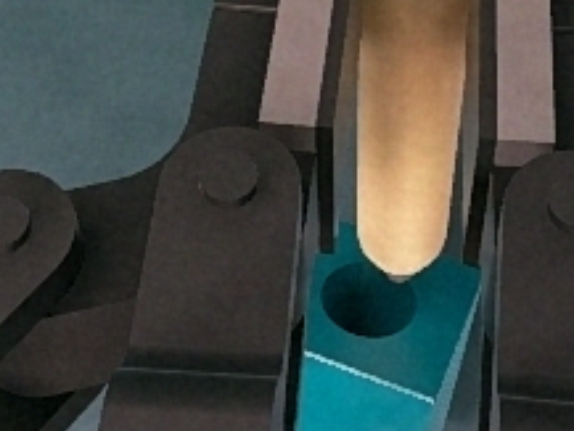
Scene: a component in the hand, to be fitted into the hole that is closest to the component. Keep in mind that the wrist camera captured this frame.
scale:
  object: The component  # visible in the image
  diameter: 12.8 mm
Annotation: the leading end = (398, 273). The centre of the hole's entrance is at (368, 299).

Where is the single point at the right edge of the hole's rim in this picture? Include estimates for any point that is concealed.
(416, 309)
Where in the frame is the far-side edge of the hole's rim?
(376, 263)
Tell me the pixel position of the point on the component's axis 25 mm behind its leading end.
(404, 182)
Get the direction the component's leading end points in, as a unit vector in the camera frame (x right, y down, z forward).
[0.00, 0.63, 0.78]
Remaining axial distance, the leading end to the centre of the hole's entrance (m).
0.002 m
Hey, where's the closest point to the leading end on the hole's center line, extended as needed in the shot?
(370, 290)
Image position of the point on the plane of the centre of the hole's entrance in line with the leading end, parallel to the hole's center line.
(397, 281)
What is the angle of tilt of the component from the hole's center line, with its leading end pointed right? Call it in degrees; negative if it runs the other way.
4
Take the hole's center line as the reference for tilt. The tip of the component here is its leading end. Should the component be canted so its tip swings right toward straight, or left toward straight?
Left
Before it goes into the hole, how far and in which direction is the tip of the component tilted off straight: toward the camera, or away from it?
14° away from the camera
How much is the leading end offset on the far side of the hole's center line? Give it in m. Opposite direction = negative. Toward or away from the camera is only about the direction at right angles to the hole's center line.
0.005
